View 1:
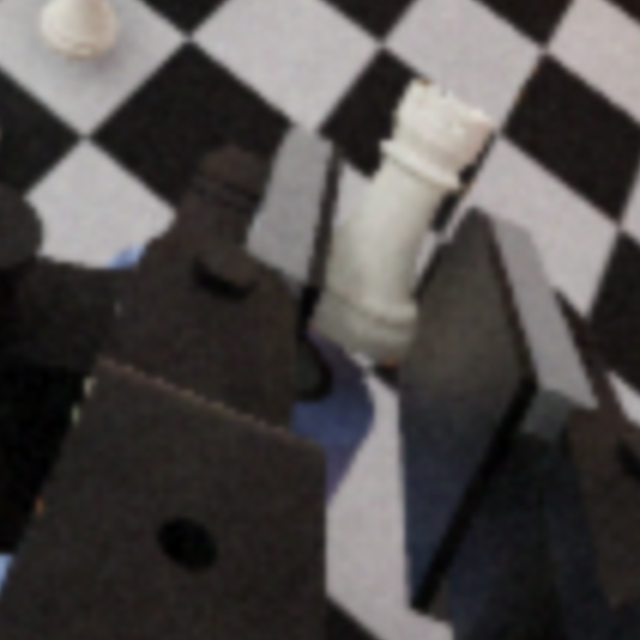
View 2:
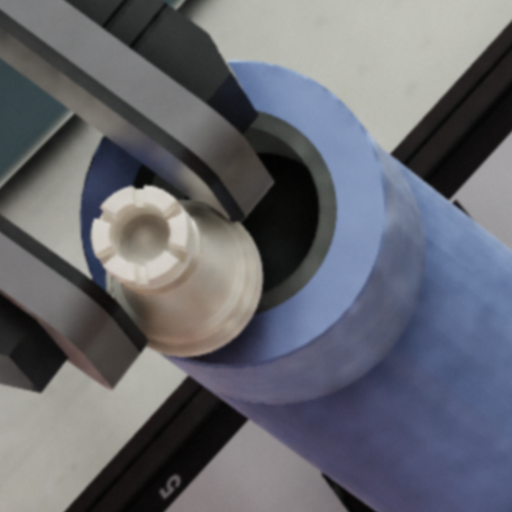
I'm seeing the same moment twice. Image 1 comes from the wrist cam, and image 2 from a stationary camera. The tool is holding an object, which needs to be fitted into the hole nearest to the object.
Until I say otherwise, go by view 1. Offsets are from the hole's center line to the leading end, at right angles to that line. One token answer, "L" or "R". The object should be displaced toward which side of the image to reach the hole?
L

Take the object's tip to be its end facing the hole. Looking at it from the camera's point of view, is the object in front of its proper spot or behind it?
behind
